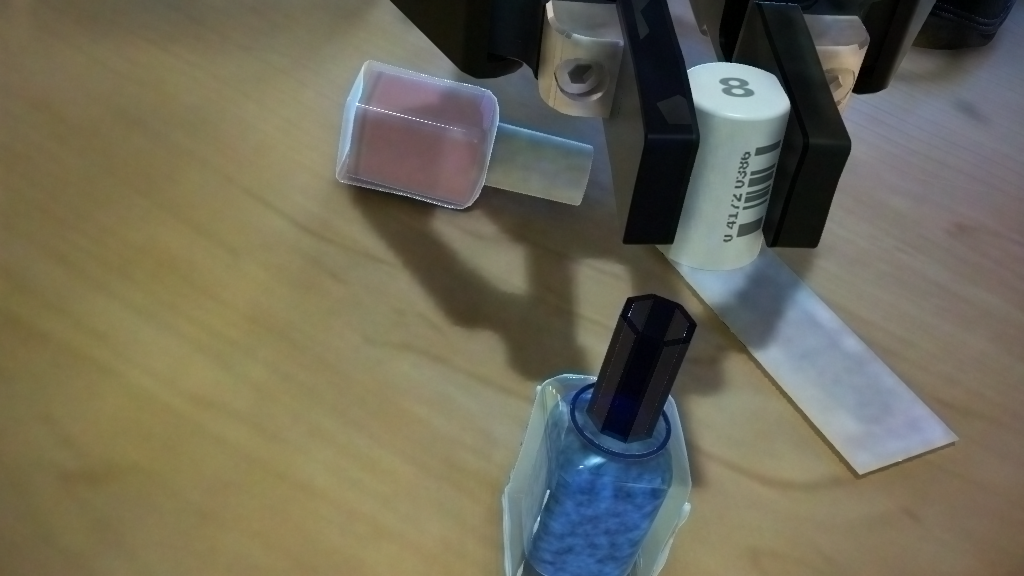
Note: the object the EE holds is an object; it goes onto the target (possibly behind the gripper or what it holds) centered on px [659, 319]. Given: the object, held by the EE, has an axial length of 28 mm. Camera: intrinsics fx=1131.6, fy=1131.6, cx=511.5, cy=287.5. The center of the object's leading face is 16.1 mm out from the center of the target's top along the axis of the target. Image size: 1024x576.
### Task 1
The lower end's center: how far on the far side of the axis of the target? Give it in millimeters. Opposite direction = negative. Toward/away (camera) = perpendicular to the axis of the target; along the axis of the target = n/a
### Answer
+4
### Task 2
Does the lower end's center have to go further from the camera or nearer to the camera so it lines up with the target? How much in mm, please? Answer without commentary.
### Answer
Nearer, 4 mm
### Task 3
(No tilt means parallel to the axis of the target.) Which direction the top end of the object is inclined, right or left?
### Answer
It is inclined to the left.
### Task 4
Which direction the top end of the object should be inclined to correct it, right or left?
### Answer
It should be inclined to the right.
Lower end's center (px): (705, 239)
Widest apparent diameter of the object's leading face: 111 px
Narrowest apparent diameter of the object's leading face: 62 px
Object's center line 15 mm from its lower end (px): (721, 160)
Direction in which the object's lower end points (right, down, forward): [-0.06, 0.79, 0.61]
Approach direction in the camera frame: [-0.21, 0.76, 0.62]
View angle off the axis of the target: 53°
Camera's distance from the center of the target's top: 19.3 cm
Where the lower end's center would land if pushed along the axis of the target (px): (675, 312)
